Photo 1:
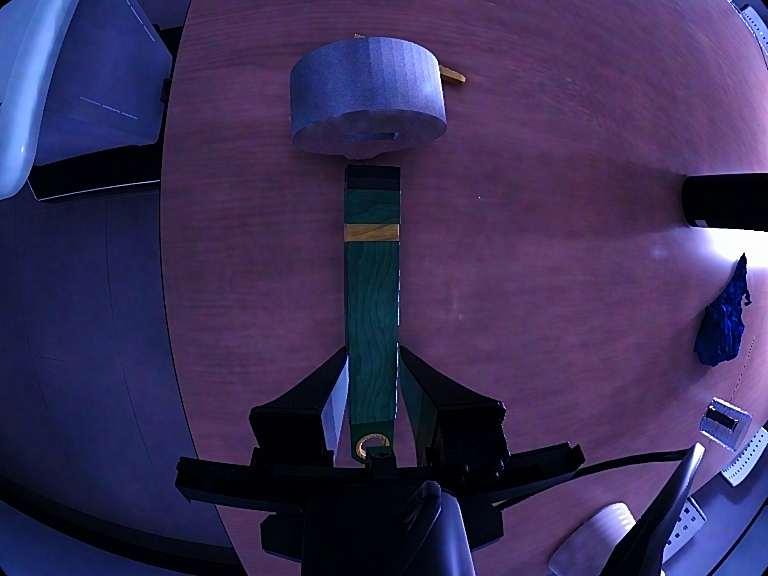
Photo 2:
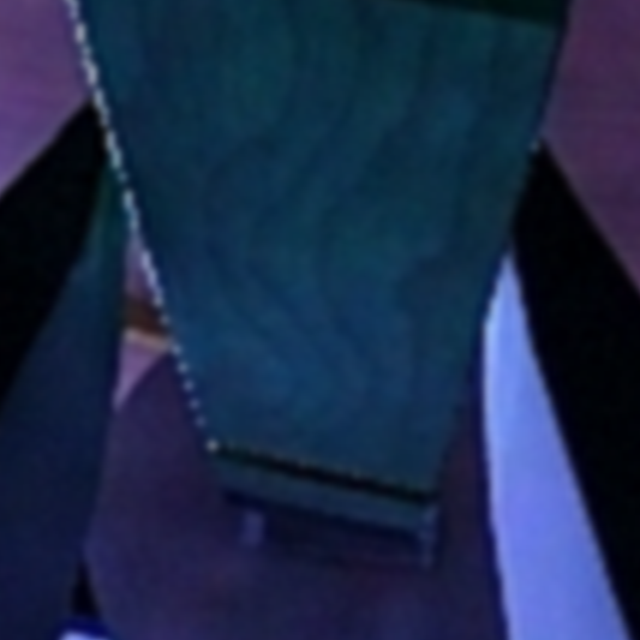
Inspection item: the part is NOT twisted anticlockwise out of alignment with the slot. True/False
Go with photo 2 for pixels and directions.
True
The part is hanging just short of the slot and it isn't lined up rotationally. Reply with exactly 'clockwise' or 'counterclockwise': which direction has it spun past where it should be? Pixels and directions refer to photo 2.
clockwise
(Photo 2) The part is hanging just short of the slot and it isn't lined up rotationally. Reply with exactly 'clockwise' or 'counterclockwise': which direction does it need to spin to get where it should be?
counterclockwise
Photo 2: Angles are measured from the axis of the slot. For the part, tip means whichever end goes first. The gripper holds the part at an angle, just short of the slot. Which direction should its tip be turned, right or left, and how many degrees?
Right, 5.6 degrees
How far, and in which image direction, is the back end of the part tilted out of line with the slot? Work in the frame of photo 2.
5.6° to the right
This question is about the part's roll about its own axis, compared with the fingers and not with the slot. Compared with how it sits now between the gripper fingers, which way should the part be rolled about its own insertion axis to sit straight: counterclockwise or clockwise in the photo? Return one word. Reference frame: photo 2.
counterclockwise
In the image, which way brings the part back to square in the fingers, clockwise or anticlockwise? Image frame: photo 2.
anticlockwise
